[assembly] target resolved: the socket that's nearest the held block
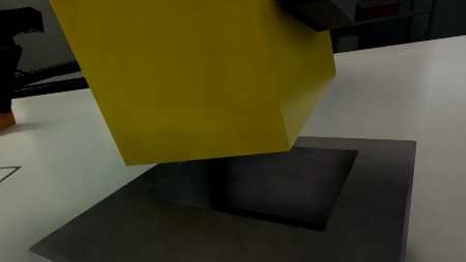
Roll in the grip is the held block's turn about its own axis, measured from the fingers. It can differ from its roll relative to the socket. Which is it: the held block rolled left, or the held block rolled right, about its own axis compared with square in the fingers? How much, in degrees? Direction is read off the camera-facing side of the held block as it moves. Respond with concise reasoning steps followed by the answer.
Across its lower end, its midline runs from (167, 132) to (317, 105)
Square in the fingers, that would run from (167, 131) to (317, 106)
So it's rolled about 1° right
Final answer: Right, 1 deg
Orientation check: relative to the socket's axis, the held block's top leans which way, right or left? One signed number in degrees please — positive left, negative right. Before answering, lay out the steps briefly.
Lower end at (229, 121)
20 mm back along its center line: (204, 39)
If it were straight, that would be at (225, 33)
The difference has a component of 20.7 px left
At about 4.62 px/mm, that's 20.7 / 4.62 = 4.5 mm
Its top leans asin(4.5 / 20) = 13° that way, so its lower end points right
Final answer: 13
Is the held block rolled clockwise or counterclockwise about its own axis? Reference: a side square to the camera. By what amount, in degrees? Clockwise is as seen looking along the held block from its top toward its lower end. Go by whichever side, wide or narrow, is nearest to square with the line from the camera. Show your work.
Across its lower end, its midline runs from (167, 132) to (317, 105)
Square to the camera, that would run from (155, 146) to (315, 91)
So it's rolled about 29° clockwise
Final answer: Clockwise, 29 deg
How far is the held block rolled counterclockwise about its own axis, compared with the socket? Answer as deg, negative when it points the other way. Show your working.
Across its lower end, its midline runs from (167, 132) to (317, 105)
Matched to the socket, that would run from (166, 132) to (317, 105)
So it's rolled about 0°
Final answer: 0
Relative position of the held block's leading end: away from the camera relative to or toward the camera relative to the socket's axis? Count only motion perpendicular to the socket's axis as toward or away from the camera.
Away
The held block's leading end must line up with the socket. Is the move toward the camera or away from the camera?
Toward
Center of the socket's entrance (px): (251, 172)
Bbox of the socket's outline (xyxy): [139, 142, 359, 231]
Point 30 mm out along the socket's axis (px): (247, 45)
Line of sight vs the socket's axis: 66 deg
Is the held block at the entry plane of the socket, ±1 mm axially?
No
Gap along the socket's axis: 13.1 mm
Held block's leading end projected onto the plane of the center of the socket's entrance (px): (232, 169)
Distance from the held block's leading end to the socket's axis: 5.3 mm
